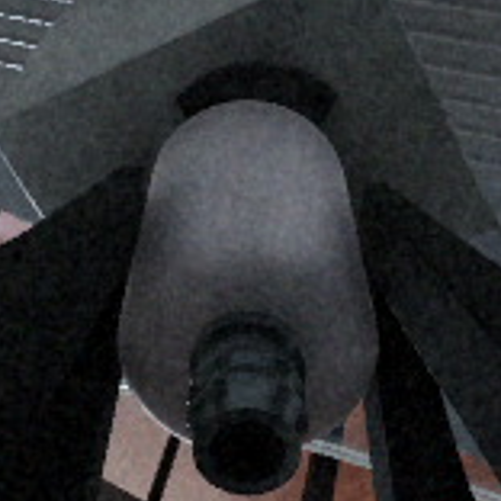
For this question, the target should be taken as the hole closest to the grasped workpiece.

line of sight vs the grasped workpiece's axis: 30°
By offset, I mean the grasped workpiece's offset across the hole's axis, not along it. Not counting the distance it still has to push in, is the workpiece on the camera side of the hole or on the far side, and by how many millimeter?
On the far side, 4.3 mm.
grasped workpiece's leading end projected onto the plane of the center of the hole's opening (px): (247, 179)
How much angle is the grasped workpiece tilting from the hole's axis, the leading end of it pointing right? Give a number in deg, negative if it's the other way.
0
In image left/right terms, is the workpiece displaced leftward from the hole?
Yes
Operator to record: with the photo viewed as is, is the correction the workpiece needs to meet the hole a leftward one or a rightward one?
Rightward
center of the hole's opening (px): (258, 155)
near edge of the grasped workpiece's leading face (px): (245, 96)
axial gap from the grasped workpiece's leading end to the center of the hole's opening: 1.2 mm
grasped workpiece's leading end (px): (247, 184)
